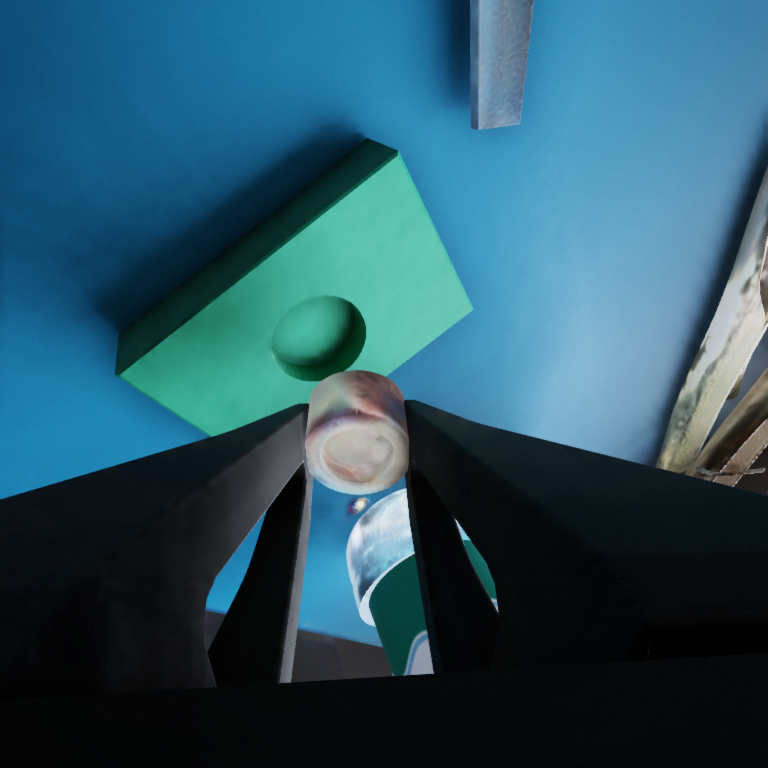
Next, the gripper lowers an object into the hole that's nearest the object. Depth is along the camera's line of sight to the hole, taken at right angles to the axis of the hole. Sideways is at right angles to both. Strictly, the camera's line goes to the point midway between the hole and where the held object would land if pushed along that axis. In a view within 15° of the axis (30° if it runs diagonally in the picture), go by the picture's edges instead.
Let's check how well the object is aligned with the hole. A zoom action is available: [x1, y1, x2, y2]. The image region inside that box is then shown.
[210, 230, 480, 500]
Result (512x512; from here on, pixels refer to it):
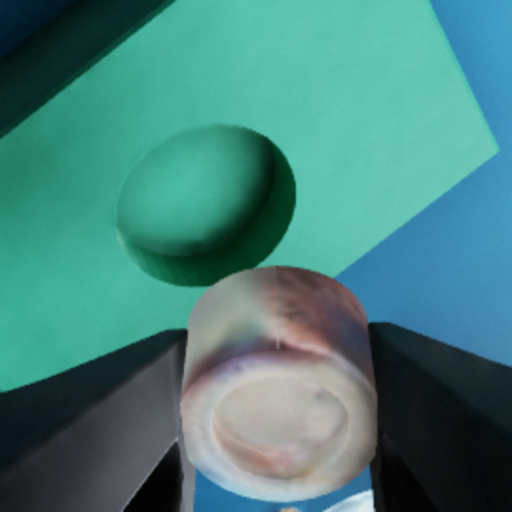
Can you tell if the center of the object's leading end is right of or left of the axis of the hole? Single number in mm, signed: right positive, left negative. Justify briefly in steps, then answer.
Leading end at (279, 337), hole at (208, 210)
Gap along the axis ≈ 30.4 mm
Pushed straight in, it lands at (206, 212)
Its miss has a component of 2.3 px left
Scale that way ≈ 6.84 px/mm
Offset = 2.3 / 6.84 = 0.3 mm
So: -0.3
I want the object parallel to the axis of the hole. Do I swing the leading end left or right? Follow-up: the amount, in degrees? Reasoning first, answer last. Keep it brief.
Leading end at (279, 337)
10 mm back along its center line: (279, 397)
If it were straight, that would be at (310, 391)
The difference has a component of 29.6 px left
At about 9.07 px/mm, that's 29.6 / 9.07 = 3.3 mm
Its back end leans asin(3.3 / 10) = 19° that way, so its leading end points right
So: 19 deg left
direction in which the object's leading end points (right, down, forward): [-0.05, -0.61, 0.79]
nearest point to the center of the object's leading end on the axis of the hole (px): (280, 335)
